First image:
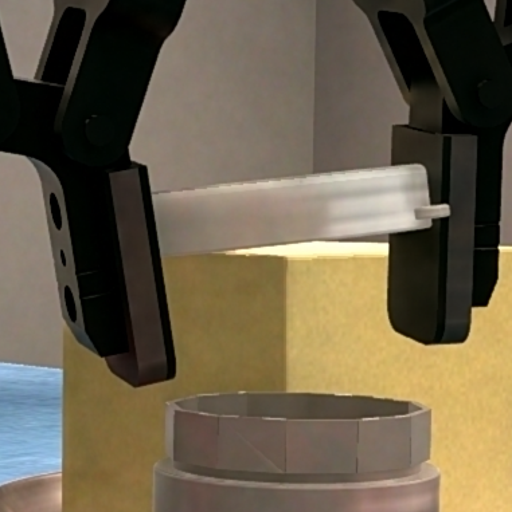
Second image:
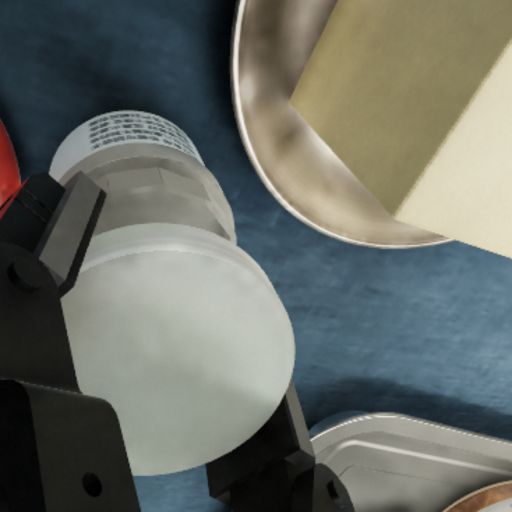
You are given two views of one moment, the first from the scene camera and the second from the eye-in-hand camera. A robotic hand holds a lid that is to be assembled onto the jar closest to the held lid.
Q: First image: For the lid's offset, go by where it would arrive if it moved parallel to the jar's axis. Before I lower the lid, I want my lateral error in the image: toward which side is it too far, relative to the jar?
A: The left.
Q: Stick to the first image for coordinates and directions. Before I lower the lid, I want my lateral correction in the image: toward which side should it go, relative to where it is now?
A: The right.
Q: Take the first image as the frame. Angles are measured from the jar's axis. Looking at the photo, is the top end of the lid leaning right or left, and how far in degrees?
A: Left, 7.3°
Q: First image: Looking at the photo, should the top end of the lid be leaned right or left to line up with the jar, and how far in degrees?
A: Right, 7.3°
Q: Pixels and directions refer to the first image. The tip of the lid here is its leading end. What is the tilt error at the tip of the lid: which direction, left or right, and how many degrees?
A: Right, 7.3°
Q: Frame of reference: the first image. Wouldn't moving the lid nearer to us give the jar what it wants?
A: No
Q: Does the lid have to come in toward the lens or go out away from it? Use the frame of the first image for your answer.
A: out
